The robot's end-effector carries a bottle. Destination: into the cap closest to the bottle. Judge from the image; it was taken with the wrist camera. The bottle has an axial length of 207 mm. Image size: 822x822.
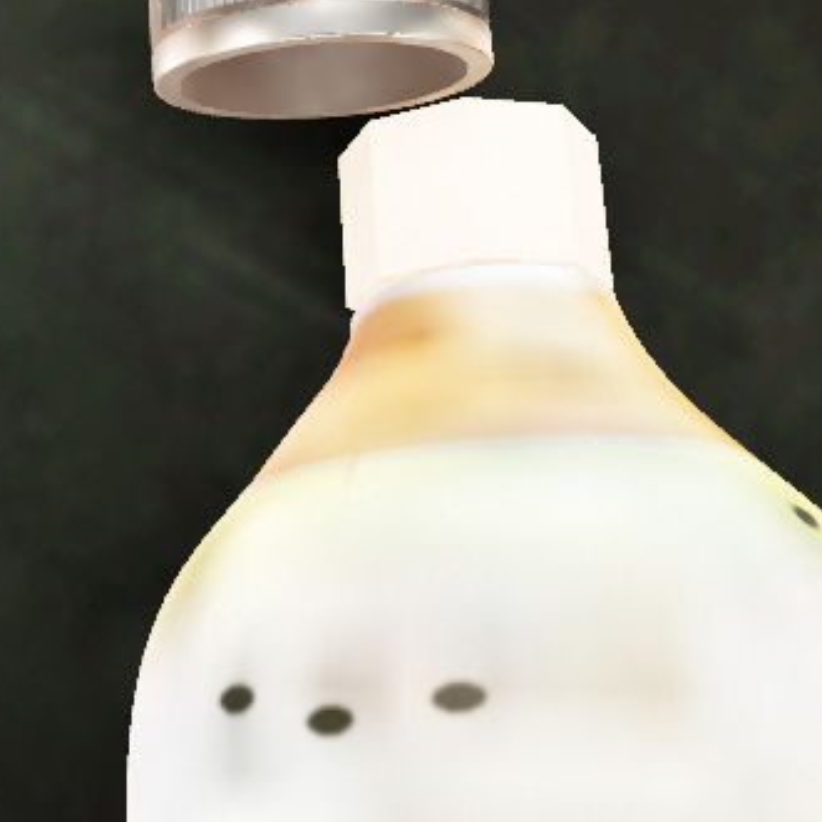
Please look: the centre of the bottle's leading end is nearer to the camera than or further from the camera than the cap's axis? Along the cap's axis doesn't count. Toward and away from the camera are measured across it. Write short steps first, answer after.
Leading end at [466, 147], cap at [323, 79]
Gap along the axis ≈ 4.9 mm
Pushed straight in, it lands at [462, 98]
Its miss has a component of 30.0 px further from the camera
Scale that way ≈ 2.32 px/mm
Offset = 30.0 / 2.32 = 12.9 mm
Answer: Further
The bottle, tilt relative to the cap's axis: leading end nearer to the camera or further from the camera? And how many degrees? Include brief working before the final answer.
If it were straight, the bottle would be seen about 80° from end-on
It's seen about 69° from end-on
Its rear end leans 80 - 69 = 11° nearer to the camera, so its leading end points further from the camera
Answer: 11° further
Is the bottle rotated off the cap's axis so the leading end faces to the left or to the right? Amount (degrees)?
0°
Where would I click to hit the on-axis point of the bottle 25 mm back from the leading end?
[487, 396]
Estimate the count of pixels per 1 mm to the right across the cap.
11.0
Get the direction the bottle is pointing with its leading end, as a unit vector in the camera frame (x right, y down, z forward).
[-0.05, -0.95, 0.31]
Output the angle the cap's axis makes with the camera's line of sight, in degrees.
77
